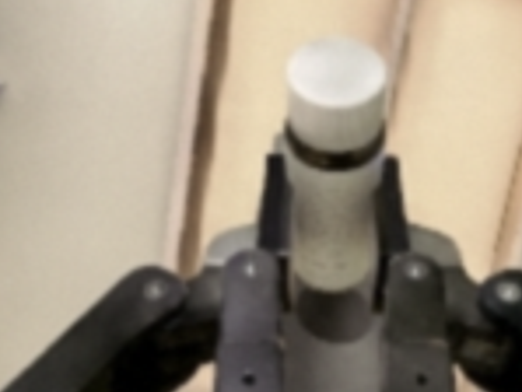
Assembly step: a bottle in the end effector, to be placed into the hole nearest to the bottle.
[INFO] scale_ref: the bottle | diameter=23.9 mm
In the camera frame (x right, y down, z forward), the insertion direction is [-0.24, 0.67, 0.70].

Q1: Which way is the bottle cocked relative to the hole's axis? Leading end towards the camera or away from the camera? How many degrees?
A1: Away, 15°

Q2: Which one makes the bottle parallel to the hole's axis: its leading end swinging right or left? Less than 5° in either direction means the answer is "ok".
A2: Left

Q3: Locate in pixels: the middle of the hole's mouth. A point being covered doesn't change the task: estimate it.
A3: (334, 311)

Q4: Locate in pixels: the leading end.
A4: (331, 262)

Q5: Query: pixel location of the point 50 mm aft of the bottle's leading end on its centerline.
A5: (334, 157)

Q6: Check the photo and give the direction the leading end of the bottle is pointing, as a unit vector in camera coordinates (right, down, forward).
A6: [-0.04, 0.51, 0.86]

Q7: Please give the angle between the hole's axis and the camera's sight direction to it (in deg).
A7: 41°

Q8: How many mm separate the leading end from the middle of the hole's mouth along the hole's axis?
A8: 21.0 mm

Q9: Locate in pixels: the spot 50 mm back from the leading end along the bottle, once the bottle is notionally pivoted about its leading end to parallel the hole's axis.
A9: (374, 131)

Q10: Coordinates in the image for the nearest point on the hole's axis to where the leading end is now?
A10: (349, 269)

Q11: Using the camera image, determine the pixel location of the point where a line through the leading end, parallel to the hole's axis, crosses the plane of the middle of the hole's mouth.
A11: (317, 304)
